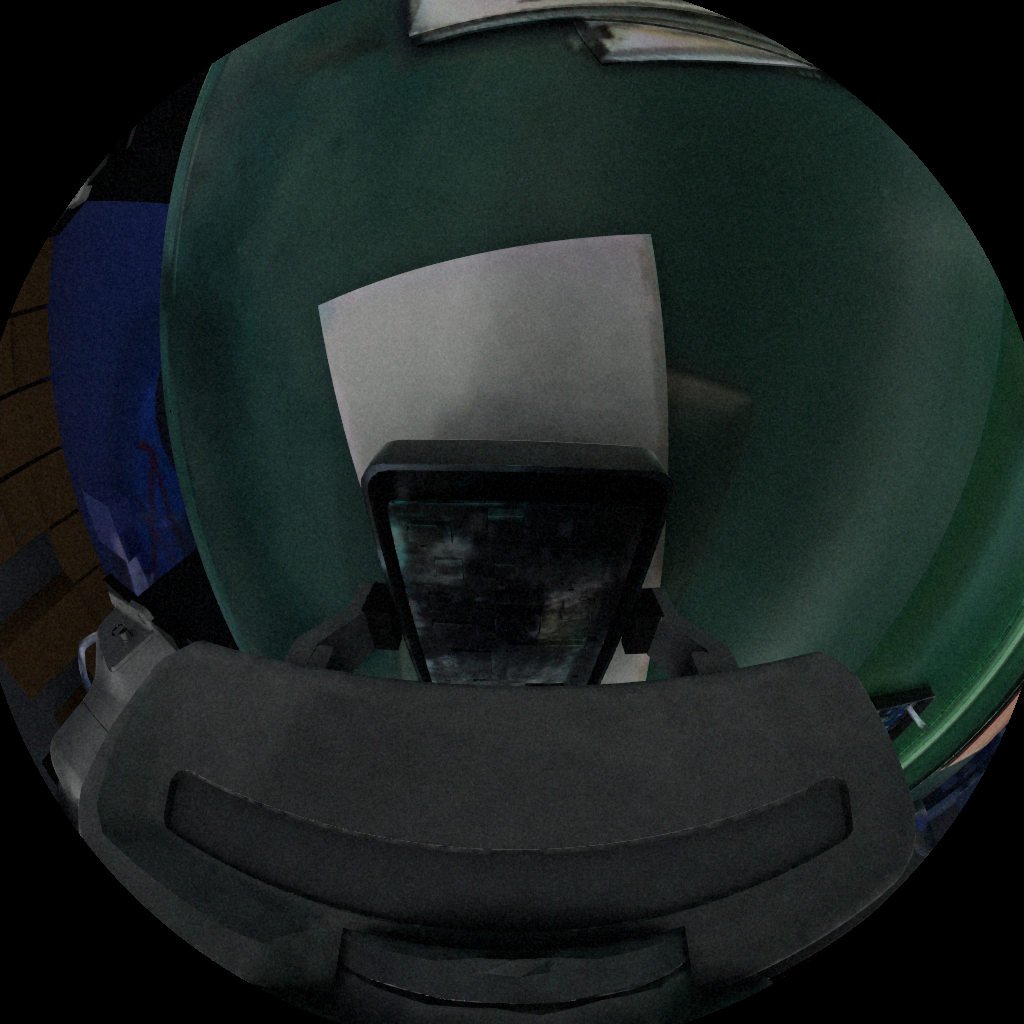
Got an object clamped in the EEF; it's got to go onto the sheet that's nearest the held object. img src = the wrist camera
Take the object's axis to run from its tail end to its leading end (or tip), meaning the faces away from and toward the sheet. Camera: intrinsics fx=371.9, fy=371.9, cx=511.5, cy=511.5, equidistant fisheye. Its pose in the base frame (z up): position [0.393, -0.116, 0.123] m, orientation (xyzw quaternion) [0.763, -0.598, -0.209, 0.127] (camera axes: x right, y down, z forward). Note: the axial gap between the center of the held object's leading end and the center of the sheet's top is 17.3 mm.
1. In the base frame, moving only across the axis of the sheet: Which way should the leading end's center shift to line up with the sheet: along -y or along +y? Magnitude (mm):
1 mm -y
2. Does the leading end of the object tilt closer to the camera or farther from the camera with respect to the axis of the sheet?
Closer
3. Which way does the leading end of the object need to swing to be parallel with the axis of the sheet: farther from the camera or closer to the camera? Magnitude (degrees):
8° farther
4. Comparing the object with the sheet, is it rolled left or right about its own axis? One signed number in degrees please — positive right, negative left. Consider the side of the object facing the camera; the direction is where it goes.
11
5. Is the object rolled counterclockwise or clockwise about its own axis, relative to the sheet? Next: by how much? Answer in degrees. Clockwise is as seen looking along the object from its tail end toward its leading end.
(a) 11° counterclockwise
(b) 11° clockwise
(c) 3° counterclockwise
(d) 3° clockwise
b
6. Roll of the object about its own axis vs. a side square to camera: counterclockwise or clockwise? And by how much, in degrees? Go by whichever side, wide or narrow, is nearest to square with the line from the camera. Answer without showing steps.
1° clockwise
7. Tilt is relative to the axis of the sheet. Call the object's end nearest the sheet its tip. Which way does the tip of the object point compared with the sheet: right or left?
Left
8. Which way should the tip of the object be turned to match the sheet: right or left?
Right
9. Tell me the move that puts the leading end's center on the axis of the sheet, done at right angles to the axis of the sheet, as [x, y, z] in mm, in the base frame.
[-7.9, -0.5, 0.0]
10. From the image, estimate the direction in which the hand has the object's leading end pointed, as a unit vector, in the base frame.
[0.13, 0.19, -0.97]
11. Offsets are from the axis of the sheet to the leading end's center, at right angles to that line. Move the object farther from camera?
Yes
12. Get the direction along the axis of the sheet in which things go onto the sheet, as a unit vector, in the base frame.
[0.00, 0.00, -1.00]
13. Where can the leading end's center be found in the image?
(512, 592)
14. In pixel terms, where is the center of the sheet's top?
(517, 581)
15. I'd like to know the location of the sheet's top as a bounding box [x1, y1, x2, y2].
[316, 233, 652, 733]
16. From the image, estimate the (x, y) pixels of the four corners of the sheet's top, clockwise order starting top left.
(316, 302), (652, 233), (639, 733), (453, 726)
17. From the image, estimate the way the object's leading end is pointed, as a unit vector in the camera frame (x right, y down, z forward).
[0.01, -0.60, 0.80]
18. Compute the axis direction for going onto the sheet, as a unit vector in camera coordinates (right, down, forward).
[0.17, -0.44, 0.88]
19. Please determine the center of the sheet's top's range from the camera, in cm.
15.3 cm
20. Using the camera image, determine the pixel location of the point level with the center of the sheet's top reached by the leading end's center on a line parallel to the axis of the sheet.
(520, 565)
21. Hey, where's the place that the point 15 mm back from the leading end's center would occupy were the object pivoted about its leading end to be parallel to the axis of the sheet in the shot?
(505, 621)
